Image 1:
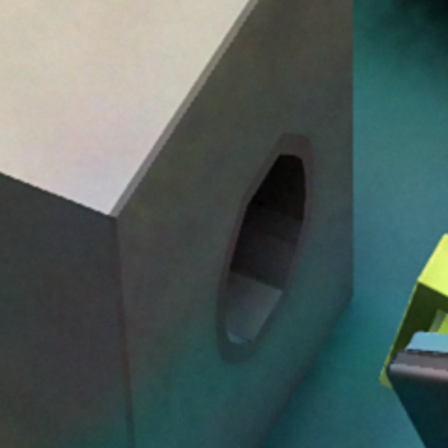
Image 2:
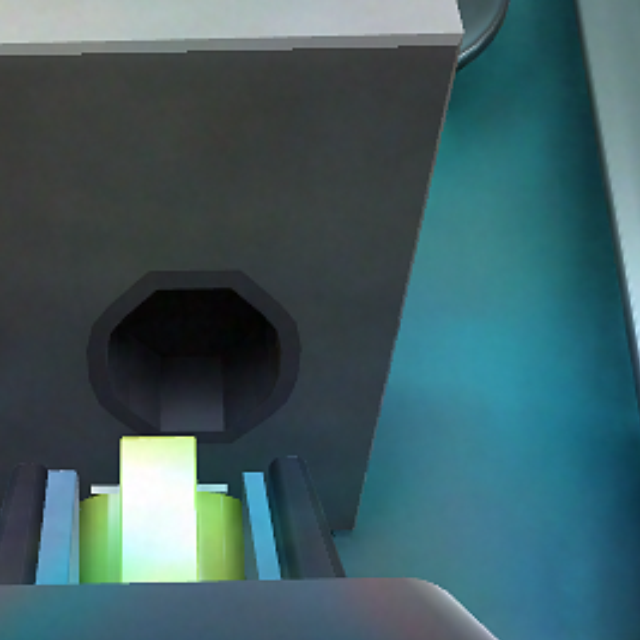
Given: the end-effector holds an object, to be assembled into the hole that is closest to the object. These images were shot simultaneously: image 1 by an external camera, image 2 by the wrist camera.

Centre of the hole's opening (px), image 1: (265, 249)
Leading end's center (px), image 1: (410, 308)
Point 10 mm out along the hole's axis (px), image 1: (337, 277)
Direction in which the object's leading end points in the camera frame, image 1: [-0.88, -0.46, 0.12]
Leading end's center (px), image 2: (159, 480)
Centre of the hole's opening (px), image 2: (193, 365)
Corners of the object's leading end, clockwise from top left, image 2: (119, 435), (195, 434), (192, 518), (128, 519)
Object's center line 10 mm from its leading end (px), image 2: (160, 563)
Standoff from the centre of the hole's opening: 22.2 mm
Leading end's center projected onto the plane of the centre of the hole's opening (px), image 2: (158, 334)
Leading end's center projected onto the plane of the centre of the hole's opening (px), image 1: (248, 245)

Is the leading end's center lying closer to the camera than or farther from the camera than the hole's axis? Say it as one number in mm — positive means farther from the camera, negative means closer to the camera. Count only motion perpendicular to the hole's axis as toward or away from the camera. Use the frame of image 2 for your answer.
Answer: -6.3

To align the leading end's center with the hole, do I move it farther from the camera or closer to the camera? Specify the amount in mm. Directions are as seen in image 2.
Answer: 6.3 mm farther

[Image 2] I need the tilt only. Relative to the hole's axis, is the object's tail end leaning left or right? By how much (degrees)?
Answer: 0 degrees

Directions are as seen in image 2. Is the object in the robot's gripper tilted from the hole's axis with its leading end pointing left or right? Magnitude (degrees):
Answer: 0 degrees

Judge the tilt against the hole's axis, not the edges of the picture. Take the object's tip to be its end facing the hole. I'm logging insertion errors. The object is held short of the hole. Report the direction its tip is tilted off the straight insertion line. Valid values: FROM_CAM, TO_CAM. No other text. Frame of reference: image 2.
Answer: TO_CAM

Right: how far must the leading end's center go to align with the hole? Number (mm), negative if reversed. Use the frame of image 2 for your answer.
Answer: 4.3

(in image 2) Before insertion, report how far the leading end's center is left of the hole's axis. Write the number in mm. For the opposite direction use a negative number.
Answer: 4.3

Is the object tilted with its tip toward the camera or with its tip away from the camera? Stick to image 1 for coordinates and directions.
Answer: It's tilted 10° with its tip toward the camera.

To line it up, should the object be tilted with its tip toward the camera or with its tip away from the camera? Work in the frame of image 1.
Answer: Tilt it 10° with its tip away from the camera.
